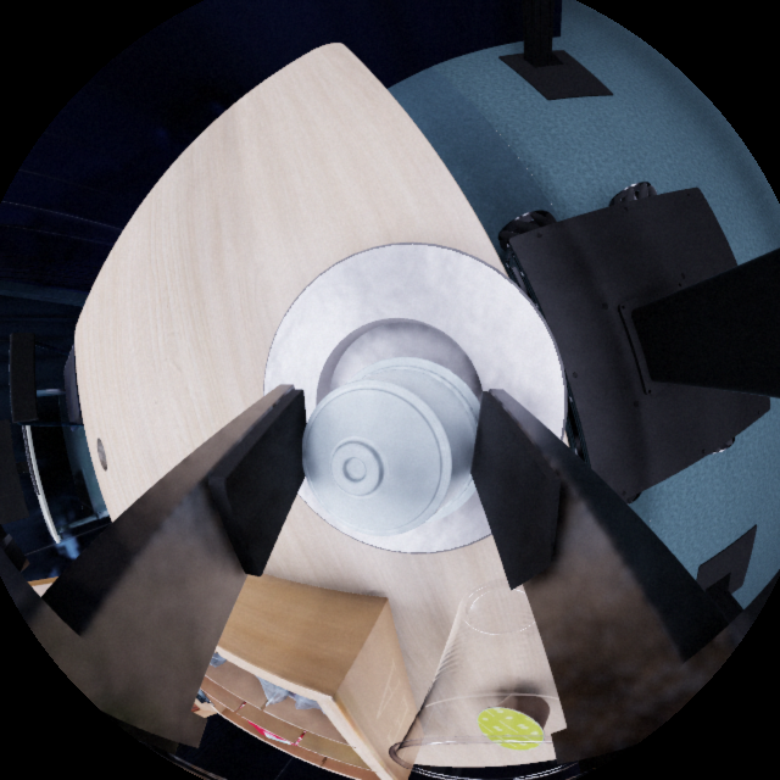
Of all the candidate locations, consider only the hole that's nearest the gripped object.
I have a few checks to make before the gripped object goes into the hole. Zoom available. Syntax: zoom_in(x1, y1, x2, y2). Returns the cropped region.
zoom_in(240, 230, 660, 650)
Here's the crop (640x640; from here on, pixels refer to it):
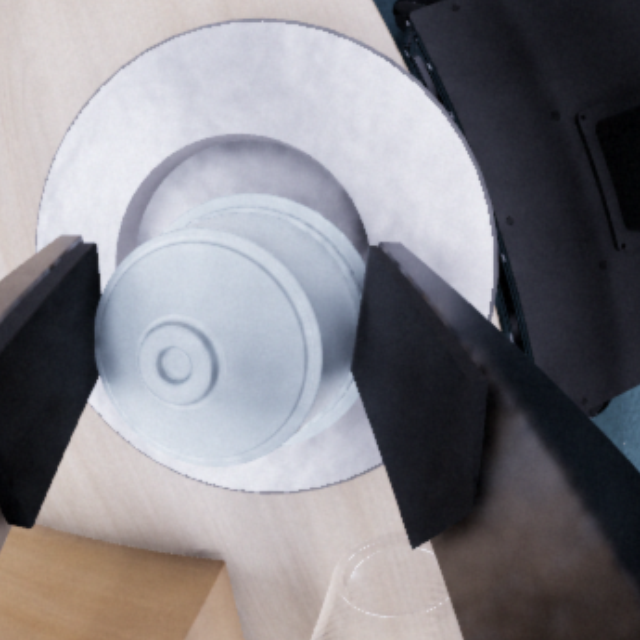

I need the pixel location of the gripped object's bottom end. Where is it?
(248, 325)

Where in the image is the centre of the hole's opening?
(232, 271)

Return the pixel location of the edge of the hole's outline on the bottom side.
(232, 398)

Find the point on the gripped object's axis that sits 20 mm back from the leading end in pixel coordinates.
(214, 343)

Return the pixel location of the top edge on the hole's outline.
(232, 133)

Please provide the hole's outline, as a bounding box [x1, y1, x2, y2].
[115, 133, 371, 398]

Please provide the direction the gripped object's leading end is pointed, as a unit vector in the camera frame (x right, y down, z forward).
[0.32, 0.01, 0.95]

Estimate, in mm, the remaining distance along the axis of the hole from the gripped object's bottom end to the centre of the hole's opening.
4.8 mm

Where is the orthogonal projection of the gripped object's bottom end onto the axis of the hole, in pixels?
(225, 274)

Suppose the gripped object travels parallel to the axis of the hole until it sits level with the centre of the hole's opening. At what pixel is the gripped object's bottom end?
(253, 319)

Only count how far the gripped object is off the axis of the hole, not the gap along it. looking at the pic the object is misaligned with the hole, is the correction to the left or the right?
to the left

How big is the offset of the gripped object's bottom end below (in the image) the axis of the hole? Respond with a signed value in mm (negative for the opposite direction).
+10.5

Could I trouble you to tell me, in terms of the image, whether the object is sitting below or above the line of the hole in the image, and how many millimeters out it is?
Below, 10.5 mm

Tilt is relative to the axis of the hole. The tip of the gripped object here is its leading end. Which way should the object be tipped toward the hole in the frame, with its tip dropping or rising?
rising

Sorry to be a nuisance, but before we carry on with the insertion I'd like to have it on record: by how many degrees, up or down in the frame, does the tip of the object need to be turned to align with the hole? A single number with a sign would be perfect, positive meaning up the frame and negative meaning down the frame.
+5°
